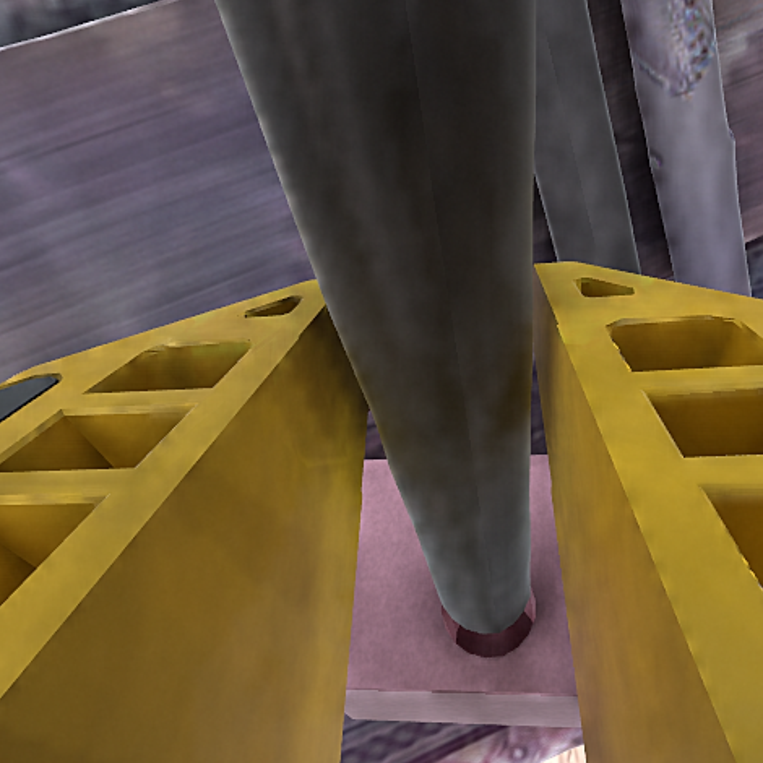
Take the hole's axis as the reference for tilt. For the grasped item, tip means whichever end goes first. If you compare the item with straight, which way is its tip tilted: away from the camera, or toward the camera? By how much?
Away from the camera, 3 degrees
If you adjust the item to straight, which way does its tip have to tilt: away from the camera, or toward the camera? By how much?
Toward the camera, 3 degrees
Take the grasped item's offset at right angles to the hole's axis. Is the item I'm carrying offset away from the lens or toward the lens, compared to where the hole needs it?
It's offset away from the lens.
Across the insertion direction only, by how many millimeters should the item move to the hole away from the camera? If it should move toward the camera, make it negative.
-1.7 mm
